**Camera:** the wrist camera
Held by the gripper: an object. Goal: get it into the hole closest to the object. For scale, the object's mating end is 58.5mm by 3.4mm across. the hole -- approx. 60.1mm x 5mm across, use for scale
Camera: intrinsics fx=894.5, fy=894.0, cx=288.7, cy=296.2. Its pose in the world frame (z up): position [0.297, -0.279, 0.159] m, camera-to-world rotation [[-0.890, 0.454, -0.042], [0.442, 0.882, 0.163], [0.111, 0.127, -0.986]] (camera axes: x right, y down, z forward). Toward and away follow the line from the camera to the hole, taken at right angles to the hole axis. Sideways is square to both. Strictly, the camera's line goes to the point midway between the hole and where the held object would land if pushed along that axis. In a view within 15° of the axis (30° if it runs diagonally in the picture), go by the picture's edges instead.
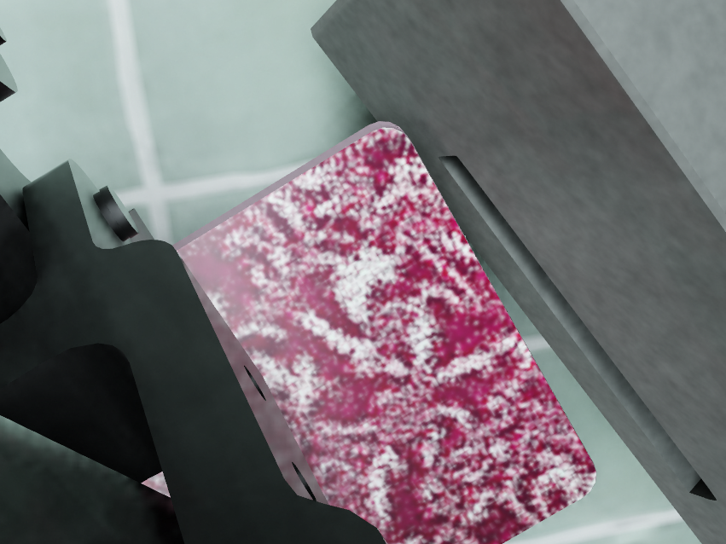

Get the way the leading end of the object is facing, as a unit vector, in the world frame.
[-1.00, -0.08, 0.03]

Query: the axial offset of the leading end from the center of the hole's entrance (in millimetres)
4.9 mm

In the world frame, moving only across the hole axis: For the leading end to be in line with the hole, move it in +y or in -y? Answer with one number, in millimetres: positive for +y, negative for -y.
9.3

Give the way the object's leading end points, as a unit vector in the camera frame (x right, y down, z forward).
[0.85, -0.52, 0.00]

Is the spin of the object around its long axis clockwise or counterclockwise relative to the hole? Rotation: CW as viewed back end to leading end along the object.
Clockwise

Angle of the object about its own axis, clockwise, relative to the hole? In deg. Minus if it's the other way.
2

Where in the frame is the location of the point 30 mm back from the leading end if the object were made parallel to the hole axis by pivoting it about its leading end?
(344, 456)

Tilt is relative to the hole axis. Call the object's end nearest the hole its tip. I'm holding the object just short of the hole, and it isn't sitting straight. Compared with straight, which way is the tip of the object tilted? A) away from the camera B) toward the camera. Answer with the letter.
B

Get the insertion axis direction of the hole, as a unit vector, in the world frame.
[-0.94, -0.20, -0.27]

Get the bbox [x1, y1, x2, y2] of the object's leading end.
[397, 119, 604, 475]

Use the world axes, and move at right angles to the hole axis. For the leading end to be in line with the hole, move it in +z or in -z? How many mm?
+z, 2.4 mm

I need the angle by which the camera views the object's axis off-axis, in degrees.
79°

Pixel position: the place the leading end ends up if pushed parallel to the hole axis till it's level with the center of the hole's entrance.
(527, 278)

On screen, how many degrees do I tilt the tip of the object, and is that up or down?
13°, up

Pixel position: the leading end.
(503, 301)
